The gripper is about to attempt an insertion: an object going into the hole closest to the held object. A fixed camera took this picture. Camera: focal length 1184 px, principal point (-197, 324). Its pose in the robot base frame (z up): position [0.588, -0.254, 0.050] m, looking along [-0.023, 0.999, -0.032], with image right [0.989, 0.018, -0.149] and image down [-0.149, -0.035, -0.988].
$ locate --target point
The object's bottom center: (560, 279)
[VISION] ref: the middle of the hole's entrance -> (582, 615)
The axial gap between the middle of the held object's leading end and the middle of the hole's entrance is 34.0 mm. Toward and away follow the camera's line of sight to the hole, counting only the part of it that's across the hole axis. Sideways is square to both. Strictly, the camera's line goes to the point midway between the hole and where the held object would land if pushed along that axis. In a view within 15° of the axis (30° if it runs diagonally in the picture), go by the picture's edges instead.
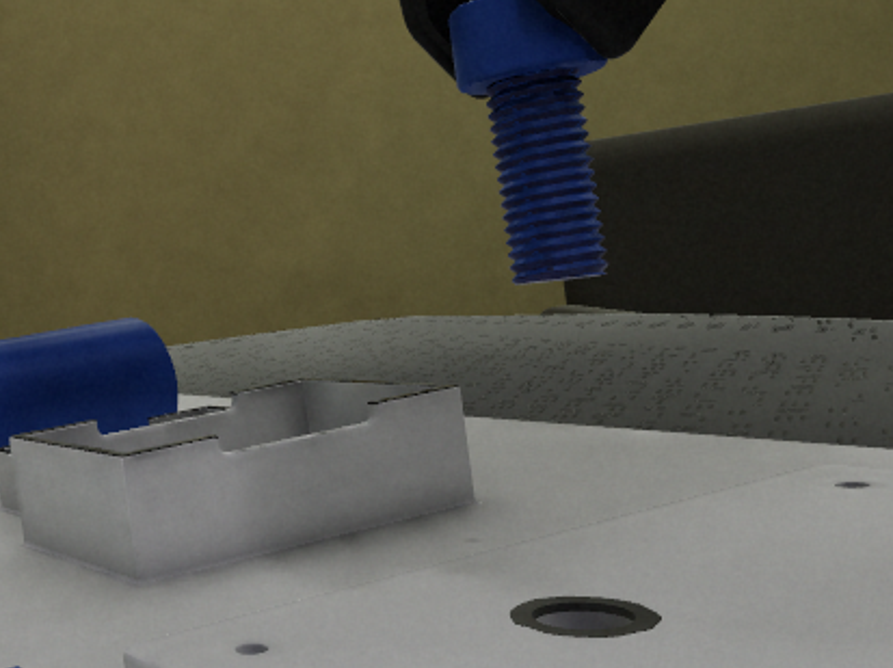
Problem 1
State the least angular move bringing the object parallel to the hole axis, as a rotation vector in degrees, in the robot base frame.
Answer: [5, -3, 0]
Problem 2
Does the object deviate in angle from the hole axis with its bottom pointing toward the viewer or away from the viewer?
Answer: Toward
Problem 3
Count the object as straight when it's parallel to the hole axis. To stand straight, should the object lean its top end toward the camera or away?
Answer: toward
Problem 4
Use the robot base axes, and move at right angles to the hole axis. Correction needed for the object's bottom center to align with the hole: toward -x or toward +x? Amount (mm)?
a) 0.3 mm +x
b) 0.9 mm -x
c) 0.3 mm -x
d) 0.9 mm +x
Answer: b
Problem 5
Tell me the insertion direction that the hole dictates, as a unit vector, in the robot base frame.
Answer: [0.00, 0.00, -1.00]
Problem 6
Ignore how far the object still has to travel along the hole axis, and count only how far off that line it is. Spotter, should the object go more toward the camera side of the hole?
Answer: No
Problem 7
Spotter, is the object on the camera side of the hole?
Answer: Yes
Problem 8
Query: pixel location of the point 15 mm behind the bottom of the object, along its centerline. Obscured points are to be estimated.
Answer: (540, 128)
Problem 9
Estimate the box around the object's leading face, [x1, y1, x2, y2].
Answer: [511, 273, 610, 285]
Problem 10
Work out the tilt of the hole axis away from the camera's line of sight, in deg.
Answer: 72
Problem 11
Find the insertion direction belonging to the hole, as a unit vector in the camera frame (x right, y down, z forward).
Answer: [0.15, 0.99, 0.03]
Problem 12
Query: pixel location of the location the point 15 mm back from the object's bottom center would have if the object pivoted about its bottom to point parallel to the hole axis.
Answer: (540, 127)
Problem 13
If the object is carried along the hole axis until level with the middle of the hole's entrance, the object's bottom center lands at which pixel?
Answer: (604, 620)
